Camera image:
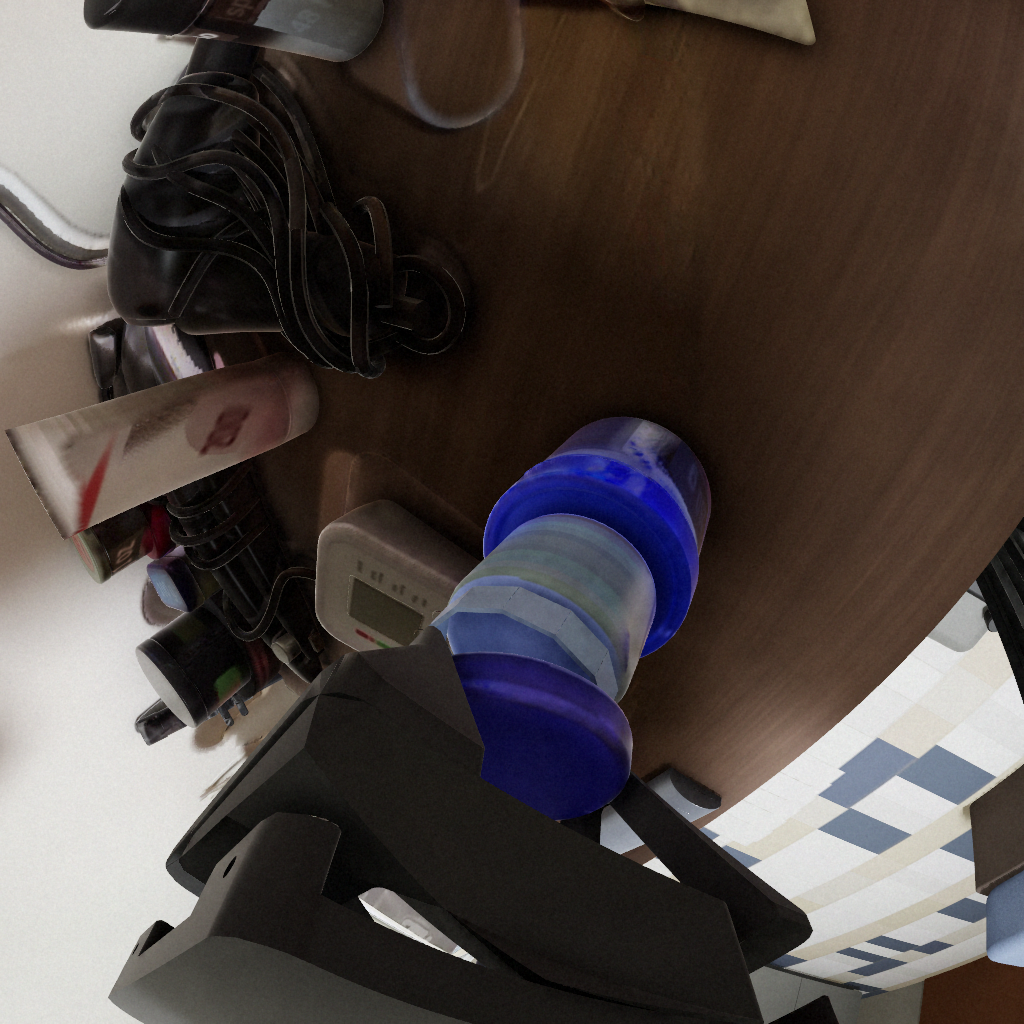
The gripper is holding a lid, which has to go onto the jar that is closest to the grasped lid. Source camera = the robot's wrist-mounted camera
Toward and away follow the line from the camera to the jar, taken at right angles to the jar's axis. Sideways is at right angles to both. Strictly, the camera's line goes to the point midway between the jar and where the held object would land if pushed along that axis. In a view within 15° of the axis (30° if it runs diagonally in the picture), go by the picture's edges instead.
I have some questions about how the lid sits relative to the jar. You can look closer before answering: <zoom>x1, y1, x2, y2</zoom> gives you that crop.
<zoom>340, 480, 760, 900</zoom>
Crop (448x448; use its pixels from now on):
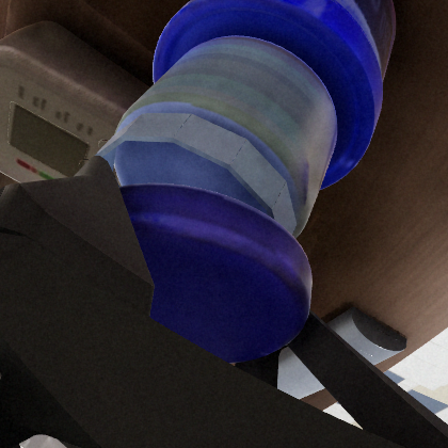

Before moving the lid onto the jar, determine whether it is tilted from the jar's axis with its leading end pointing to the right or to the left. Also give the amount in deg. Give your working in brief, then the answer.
Leading end at (188, 264)
10 mm back along its center line: (179, 297)
If it were straight, that would be at (168, 294)
The difference has a component of 10.6 px to the right
At about 4.36 px/mm, that's 10.6 / 4.36 = 2.4 mm
Its rear end leans asin(2.4 / 10) = 14° that way, so its leading end points to the left
Answer: 14° left

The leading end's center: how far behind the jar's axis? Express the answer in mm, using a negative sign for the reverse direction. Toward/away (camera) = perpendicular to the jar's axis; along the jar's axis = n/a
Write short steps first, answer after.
Leading end at (188, 264), jar at (179, 222)
Gap along the axis ≈ 8.4 mm
Pushed straight on, it lands at (203, 240)
Its miss has a component of 3.1 px away from the viewer
Scale that way ≈ 2.36 px/mm
Offset = 3.1 / 2.36 = 1.3 mm
Answer: 1.3
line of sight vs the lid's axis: 54°
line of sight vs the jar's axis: 54°
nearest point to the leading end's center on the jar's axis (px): (163, 245)
